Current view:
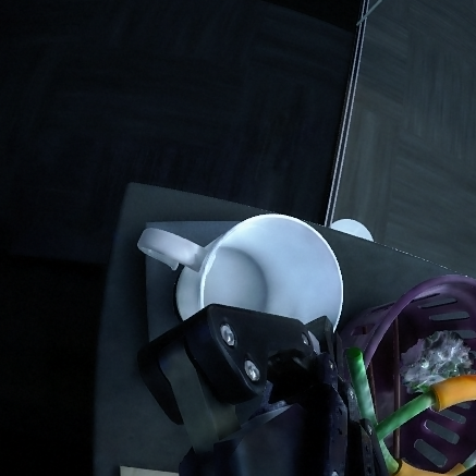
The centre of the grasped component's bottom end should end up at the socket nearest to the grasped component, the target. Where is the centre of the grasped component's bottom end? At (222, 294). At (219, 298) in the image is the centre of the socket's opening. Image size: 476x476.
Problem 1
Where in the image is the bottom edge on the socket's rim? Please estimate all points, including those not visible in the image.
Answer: (220, 345)
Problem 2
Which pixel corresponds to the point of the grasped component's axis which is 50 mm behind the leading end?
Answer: (251, 294)
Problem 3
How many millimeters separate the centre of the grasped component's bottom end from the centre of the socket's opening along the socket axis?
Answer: Hard to tell when looking along the axis: probably 0 to 21 mm. A look from the side would settle it.
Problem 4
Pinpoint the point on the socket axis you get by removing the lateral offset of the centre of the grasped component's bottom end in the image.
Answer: (221, 299)
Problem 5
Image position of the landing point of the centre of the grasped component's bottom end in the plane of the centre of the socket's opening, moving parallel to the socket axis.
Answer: (220, 293)
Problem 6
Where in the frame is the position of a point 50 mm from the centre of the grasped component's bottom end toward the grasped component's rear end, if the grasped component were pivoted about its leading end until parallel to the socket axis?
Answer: (233, 300)
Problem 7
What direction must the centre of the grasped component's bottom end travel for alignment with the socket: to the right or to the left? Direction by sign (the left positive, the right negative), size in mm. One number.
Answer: 1
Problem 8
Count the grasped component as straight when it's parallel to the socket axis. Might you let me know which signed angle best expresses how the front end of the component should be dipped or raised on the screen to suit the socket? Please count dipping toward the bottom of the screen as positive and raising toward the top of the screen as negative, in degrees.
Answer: -3°
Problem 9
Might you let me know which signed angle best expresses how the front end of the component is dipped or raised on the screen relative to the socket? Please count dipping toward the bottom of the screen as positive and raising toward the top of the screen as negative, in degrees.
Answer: +3°
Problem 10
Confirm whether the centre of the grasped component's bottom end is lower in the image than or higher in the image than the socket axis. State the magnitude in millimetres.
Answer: higher, 3 mm
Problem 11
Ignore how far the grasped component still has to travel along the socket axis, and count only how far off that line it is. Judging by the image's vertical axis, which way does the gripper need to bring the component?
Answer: Down
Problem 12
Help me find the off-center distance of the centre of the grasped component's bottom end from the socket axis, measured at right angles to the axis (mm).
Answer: 4 mm
